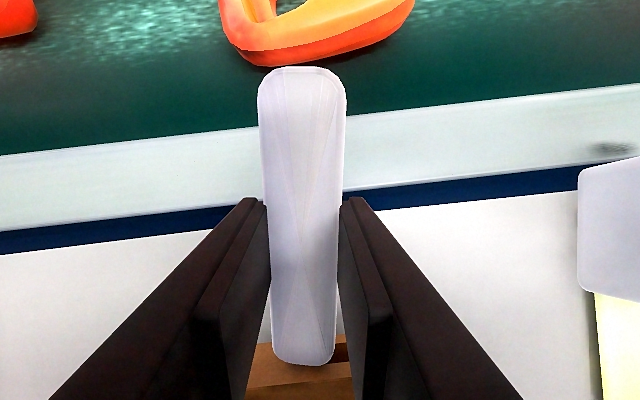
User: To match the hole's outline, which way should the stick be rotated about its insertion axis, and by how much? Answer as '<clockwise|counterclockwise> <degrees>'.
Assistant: counterclockwise 7
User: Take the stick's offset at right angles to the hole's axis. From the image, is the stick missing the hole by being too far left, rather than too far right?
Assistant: Yes
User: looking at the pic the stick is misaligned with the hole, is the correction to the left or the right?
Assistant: to the right
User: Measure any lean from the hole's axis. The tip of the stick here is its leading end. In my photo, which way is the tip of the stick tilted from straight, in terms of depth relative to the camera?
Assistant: Away from the camera
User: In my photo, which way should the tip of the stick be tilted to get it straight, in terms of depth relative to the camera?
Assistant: Toward the camera
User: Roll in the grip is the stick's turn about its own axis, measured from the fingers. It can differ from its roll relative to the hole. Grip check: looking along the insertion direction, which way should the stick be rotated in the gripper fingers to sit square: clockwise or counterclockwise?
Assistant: Counterclockwise
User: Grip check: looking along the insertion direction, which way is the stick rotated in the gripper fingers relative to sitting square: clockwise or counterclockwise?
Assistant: Clockwise
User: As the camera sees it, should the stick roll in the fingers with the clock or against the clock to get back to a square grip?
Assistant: against the clock
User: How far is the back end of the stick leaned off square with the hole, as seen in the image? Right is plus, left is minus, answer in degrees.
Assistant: 7°
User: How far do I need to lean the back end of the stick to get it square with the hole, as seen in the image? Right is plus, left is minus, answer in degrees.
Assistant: -7°
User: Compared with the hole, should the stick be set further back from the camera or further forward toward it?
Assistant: Further back
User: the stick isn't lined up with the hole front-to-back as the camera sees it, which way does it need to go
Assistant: back, away from the camera
